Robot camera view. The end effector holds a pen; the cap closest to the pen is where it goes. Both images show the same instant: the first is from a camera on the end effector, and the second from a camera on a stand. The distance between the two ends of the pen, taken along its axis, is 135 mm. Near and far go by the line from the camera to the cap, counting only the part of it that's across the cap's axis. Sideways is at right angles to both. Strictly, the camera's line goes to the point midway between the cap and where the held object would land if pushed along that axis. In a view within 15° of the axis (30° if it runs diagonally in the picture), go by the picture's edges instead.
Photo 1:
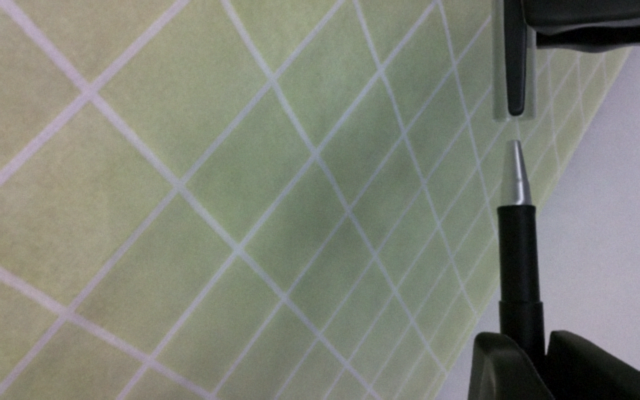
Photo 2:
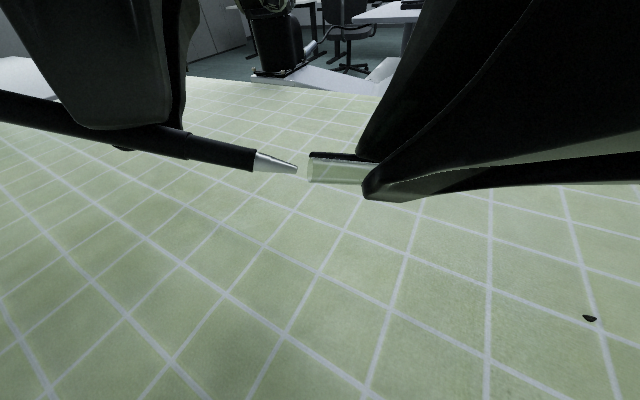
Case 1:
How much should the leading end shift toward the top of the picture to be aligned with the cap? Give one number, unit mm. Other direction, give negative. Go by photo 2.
0.3
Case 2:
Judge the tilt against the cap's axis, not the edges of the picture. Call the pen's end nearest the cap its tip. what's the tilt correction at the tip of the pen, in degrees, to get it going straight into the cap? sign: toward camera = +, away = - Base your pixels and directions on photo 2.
-3°
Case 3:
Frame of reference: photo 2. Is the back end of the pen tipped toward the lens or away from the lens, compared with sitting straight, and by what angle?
Away from the lens, 3°
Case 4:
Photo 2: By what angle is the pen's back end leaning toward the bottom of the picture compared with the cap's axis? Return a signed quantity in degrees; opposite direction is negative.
-8
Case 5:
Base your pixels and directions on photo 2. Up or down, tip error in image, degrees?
Down 8°
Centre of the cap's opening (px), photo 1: [514, 119]
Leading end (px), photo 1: [512, 141]
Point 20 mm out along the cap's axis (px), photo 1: [515, 205]
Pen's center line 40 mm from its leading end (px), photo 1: [521, 316]
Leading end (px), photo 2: [296, 170]
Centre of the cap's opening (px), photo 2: [309, 170]
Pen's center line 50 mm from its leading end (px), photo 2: [143, 136]
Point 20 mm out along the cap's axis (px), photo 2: [255, 166]
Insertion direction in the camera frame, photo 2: [0.96, 0.03, 0.28]
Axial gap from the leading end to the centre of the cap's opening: 4.9 mm
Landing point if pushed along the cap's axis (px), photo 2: [309, 171]
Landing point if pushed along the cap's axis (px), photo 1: [512, 119]
